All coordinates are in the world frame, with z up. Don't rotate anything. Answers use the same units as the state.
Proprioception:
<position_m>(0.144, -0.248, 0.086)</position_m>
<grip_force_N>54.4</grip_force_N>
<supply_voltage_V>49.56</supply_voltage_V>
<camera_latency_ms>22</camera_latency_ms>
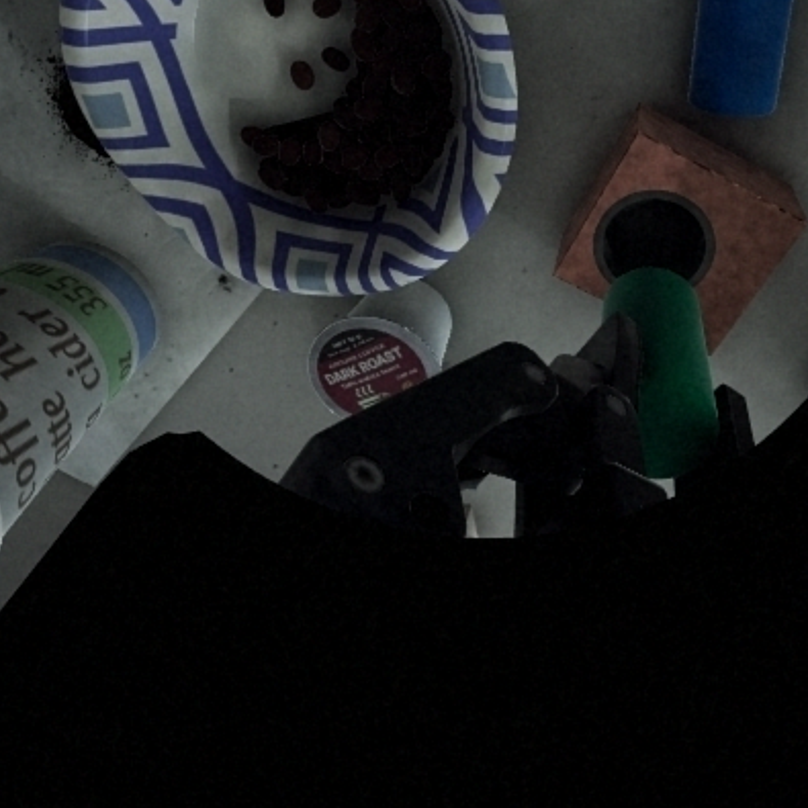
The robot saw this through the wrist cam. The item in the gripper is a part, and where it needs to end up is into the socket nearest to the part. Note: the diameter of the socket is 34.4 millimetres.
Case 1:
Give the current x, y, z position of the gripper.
(0.144, -0.248, 0.086)
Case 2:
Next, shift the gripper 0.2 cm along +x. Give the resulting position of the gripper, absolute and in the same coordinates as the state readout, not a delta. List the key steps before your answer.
Now at (0.144, -0.248, 0.086)
Move by (0.002, 0.000, 0.000)
x: 0.144 + 0.002 = 0.146
y: -0.248 + 0.000 = -0.248
z: 0.086 + 0.000 = 0.086
Answer: (0.146, -0.248, 0.086)
